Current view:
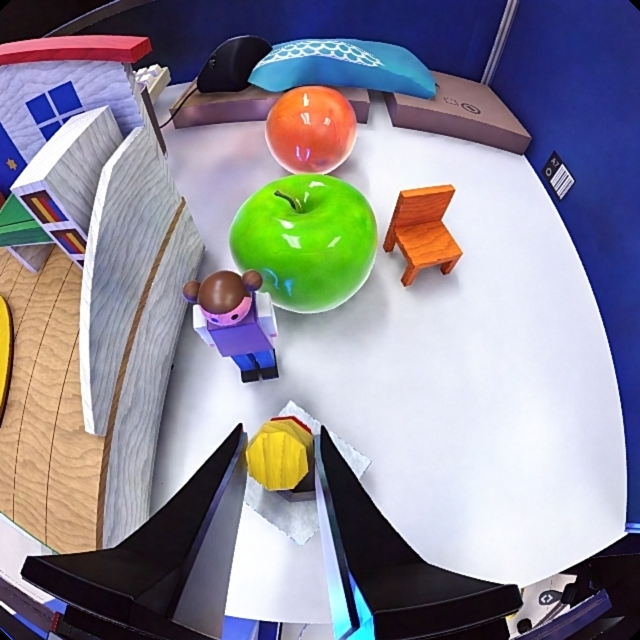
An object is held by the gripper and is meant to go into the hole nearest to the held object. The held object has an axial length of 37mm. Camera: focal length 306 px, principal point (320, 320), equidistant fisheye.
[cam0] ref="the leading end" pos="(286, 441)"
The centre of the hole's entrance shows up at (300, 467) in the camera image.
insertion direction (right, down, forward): [-0.03, 0.41, 0.91]
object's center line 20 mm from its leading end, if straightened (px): (282, 439)
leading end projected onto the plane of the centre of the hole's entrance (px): (287, 441)
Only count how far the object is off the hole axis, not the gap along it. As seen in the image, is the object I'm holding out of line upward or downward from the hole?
upward
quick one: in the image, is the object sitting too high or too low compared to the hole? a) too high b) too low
a
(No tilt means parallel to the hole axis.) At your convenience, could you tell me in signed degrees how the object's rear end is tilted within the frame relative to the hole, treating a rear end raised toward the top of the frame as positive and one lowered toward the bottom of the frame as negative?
-12°
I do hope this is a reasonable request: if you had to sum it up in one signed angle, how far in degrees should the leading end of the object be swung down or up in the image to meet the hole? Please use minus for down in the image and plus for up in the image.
-12°
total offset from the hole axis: 12.8 mm
